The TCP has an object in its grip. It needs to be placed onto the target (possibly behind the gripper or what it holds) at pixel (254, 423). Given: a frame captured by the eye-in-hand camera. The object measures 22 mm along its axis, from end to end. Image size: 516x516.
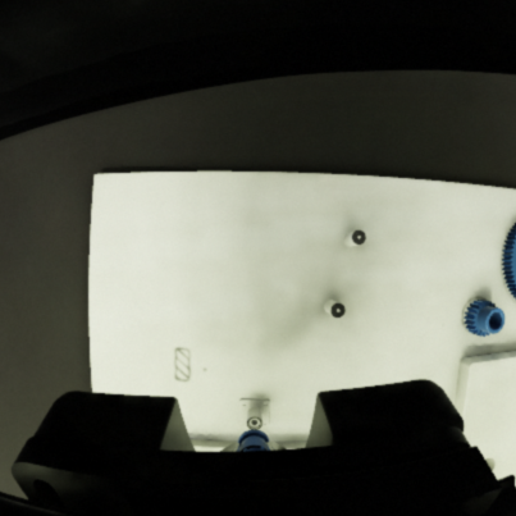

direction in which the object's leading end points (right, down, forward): [0.01, 0.04, 1.00]
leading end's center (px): (253, 442)
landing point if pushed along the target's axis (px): (253, 416)
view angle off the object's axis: 29°

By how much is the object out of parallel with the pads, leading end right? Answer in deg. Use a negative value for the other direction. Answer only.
0
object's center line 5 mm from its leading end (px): (253, 447)
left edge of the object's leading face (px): (237, 442)

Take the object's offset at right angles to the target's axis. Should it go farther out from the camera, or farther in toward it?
Farther out from the camera, 4.8 mm.

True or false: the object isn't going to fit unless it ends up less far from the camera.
False
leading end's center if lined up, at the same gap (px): (254, 451)
